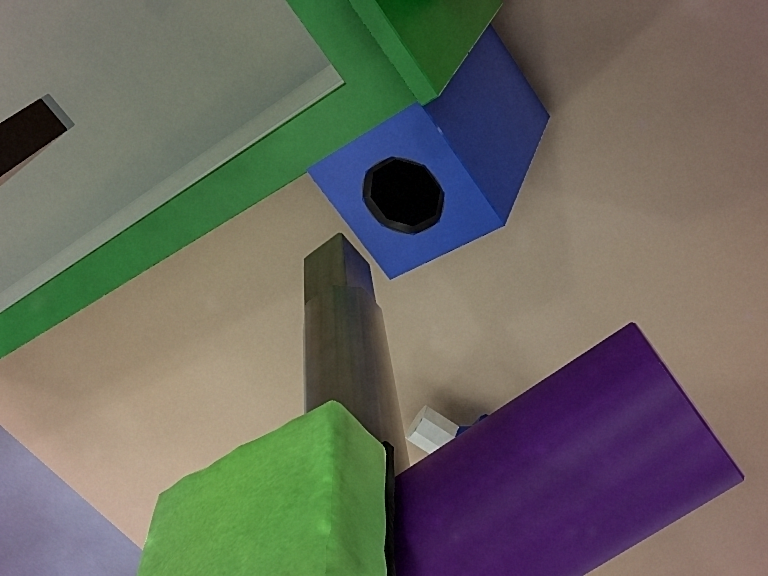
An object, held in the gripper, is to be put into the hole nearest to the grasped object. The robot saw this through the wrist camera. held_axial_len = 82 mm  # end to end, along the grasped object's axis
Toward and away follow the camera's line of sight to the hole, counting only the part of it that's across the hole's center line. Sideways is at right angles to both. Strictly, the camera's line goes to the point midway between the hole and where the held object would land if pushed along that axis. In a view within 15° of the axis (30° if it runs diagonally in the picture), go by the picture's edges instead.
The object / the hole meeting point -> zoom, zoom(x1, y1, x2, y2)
zoom(190, 50, 520, 380)
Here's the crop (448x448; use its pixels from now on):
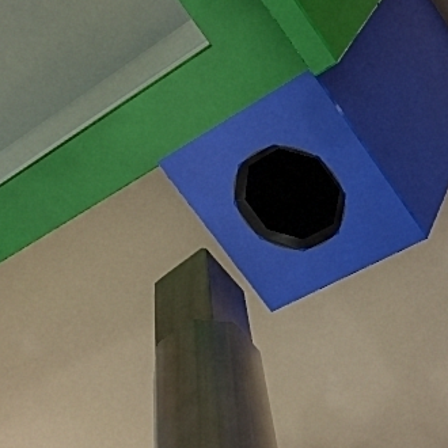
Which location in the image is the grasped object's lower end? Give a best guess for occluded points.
(198, 278)
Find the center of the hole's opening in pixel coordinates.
(288, 199)
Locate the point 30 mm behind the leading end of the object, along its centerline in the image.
(210, 405)
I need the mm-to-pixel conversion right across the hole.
7.3
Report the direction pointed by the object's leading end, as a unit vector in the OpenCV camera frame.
[-0.09, -0.46, 0.88]
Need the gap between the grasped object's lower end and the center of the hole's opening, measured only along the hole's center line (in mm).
21.7 mm
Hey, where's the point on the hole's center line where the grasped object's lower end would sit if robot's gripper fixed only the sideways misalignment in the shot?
(235, 283)
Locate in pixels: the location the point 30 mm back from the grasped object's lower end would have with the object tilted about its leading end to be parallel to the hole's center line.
(94, 430)
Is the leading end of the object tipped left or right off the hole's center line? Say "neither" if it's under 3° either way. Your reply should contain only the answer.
Left
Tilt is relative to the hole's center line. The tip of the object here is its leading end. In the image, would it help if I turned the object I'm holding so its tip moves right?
Yes
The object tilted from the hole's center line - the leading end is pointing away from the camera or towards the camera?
Away
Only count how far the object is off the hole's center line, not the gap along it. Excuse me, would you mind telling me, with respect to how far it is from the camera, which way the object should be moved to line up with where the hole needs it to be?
Nearer the camera
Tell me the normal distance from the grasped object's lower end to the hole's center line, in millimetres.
5.0 mm
